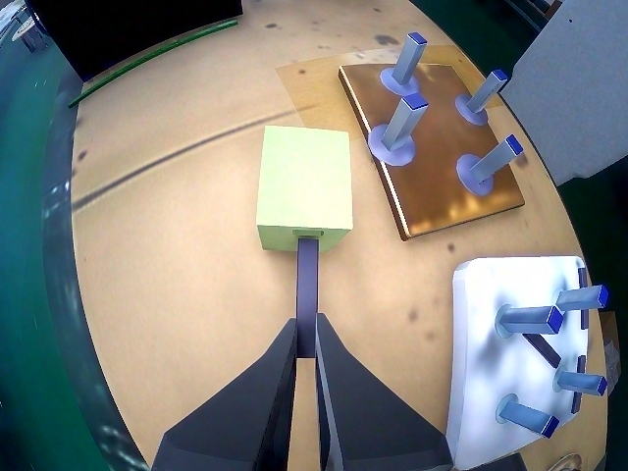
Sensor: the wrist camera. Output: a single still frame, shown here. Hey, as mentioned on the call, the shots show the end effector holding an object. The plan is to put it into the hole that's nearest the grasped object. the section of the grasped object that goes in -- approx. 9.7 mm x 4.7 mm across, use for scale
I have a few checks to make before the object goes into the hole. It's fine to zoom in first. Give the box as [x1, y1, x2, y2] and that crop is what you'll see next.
[240, 210, 360, 330]
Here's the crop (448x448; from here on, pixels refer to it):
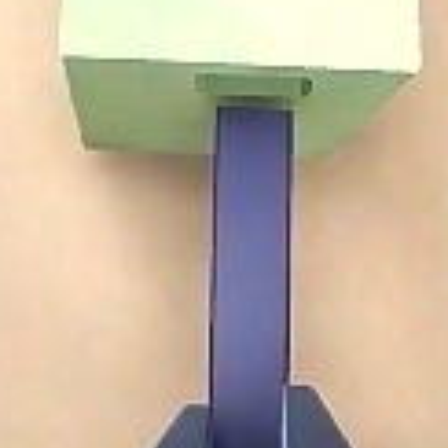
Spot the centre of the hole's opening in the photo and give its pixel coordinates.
(253, 85)
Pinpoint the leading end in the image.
(255, 107)
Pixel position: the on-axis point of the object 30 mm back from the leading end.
(249, 362)
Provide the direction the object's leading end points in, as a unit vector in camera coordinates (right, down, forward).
[0.02, -0.97, 0.25]
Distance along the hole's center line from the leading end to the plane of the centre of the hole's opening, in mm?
1.2 mm
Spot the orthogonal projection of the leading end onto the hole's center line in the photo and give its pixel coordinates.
(253, 96)
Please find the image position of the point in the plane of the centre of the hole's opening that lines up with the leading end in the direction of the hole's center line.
(255, 97)
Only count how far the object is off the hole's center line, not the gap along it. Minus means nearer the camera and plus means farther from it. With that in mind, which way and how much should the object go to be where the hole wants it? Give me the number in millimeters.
-5.4 mm
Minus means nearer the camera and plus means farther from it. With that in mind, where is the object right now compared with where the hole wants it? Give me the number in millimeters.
+5.4 mm
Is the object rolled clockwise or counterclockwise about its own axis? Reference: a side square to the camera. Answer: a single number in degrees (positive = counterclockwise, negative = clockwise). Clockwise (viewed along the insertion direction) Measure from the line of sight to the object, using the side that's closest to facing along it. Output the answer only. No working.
-6
